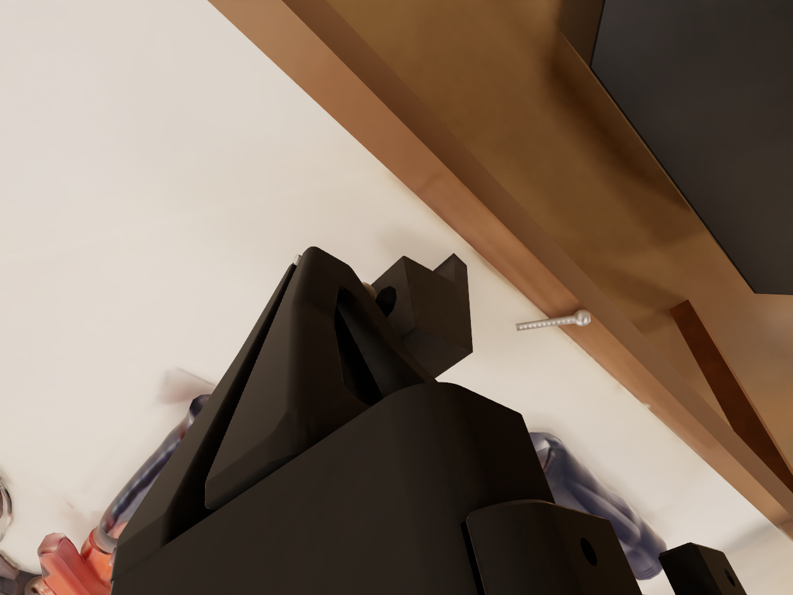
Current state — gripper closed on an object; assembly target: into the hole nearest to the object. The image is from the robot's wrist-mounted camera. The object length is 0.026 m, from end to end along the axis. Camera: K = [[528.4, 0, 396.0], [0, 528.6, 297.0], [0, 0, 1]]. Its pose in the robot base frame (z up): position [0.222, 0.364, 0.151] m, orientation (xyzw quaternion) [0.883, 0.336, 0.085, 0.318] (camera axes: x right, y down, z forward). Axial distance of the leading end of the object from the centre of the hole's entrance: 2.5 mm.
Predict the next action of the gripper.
Shift the object 2.9 mm nearer to the camera. Then guide it straight in.
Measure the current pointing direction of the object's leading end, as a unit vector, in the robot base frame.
[0.97, 0.00, -0.24]
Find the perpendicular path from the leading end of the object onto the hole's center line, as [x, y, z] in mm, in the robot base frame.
[0.6, 1.7, 2.3]
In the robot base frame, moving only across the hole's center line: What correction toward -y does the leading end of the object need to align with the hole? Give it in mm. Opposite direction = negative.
-1.7
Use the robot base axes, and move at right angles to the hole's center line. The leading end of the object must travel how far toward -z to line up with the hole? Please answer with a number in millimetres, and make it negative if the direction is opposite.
-2.3
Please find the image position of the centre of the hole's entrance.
[383, 303]
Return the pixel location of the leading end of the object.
[372, 298]
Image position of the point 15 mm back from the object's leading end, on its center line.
[330, 277]
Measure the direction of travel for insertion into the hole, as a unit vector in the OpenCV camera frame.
[0.75, 0.36, 0.55]
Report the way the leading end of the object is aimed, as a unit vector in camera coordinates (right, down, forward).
[0.75, 0.38, 0.55]
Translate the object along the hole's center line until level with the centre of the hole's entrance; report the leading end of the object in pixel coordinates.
[379, 301]
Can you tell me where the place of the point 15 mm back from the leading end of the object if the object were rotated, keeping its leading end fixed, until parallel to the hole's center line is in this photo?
[330, 278]
